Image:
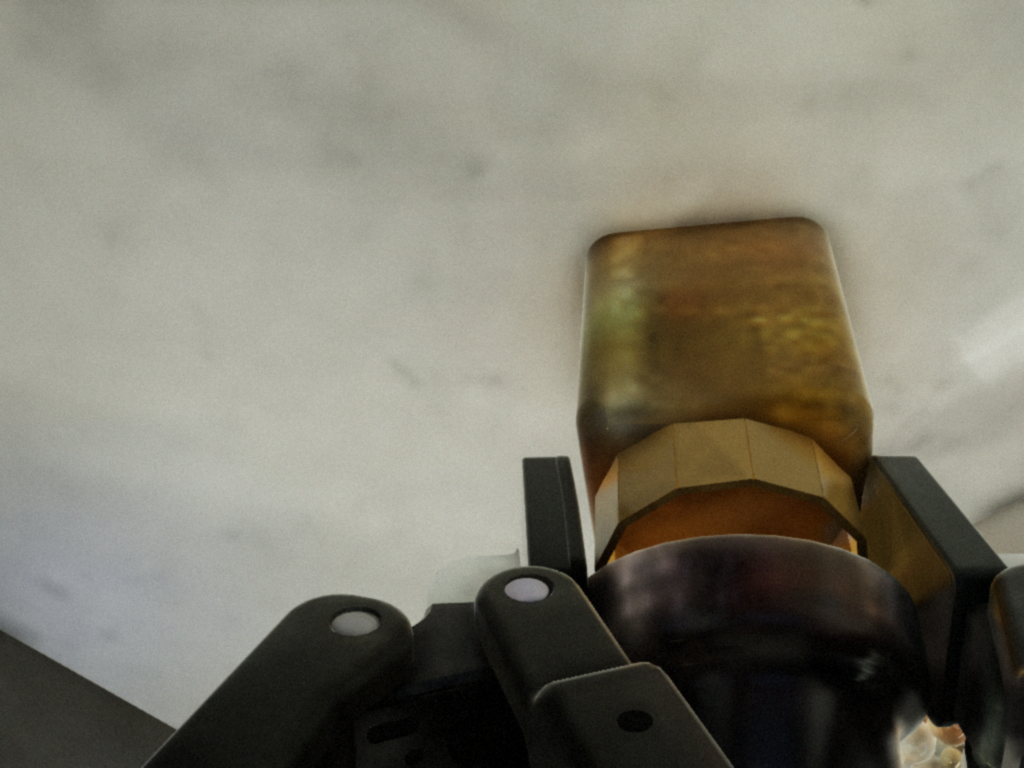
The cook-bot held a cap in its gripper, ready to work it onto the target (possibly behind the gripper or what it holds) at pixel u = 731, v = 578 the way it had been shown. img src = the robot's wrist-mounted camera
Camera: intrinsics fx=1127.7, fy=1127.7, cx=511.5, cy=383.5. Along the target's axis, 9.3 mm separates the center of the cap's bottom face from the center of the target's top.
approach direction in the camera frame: [0.06, -0.62, 0.78]
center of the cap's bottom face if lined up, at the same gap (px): x=737, y=629
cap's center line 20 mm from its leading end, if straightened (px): x=749, y=742
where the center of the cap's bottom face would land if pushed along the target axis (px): x=728, y=562
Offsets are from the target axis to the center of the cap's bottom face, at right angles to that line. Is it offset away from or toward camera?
Toward
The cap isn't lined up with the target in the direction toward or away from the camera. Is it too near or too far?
Too near
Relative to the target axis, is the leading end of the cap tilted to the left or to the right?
right
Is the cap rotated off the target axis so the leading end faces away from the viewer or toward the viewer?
toward
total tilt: 11°
